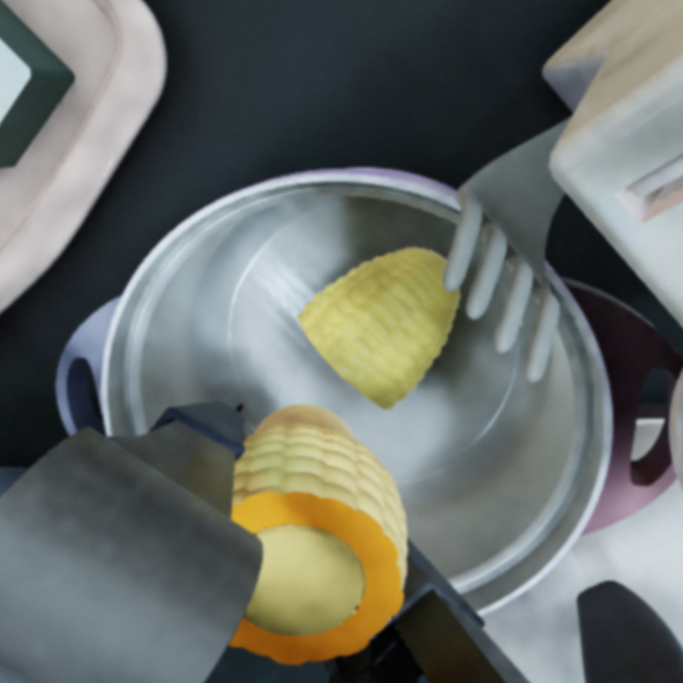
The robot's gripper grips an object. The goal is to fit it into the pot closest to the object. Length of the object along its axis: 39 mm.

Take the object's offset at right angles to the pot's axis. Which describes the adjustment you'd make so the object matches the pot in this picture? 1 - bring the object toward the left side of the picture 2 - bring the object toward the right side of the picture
2

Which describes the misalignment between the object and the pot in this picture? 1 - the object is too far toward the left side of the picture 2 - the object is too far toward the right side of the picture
1

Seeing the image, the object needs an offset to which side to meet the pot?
The right

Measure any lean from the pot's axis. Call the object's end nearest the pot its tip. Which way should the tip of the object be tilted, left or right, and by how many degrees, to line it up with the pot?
Right, 9 degrees

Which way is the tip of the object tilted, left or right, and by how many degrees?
Left, 9 degrees

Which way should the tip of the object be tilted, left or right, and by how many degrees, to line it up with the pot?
Right, 9 degrees

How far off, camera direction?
1.7 mm too far from the camera.
